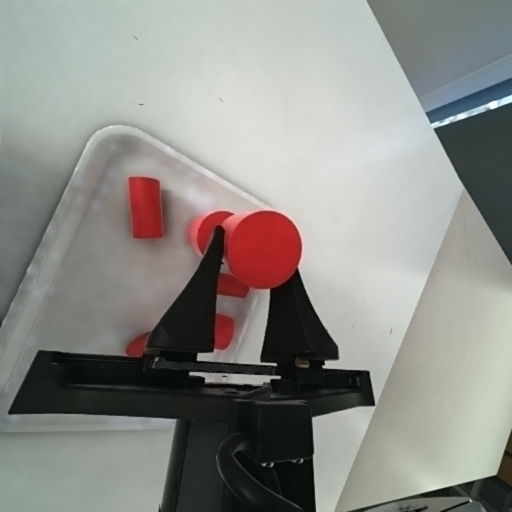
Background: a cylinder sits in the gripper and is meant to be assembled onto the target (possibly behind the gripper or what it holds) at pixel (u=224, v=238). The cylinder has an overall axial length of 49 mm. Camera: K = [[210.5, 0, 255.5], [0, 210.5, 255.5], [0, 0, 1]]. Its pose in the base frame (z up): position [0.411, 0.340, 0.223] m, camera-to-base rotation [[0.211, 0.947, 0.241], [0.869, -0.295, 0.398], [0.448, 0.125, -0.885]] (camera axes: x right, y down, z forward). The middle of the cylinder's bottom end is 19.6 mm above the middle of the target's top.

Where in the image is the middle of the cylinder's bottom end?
(244, 242)
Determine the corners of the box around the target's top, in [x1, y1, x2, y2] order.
[197, 210, 248, 264]
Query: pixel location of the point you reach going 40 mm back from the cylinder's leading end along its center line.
(261, 249)
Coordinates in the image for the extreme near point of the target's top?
(196, 233)
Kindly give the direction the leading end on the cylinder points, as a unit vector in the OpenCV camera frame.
[-0.31, -0.16, 0.94]
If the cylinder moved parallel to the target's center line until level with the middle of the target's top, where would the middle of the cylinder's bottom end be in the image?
(235, 240)
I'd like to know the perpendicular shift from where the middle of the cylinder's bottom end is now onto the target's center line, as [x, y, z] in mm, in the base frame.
[-4.8, -9.1, 0.0]
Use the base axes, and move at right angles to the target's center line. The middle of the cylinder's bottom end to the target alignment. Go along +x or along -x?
-x
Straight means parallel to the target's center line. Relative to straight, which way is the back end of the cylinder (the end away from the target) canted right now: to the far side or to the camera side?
Camera side
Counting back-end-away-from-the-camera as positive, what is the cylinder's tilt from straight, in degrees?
-8 degrees
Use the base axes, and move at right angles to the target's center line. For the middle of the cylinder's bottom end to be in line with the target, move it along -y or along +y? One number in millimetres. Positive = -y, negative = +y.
9
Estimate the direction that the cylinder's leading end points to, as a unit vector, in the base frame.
[0.00, 0.15, -0.99]
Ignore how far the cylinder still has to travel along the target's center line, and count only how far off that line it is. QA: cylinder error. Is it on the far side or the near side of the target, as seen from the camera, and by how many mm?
Far side, 10 mm
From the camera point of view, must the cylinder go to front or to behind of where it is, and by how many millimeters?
To front, 10 mm
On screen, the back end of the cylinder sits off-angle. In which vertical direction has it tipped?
Down
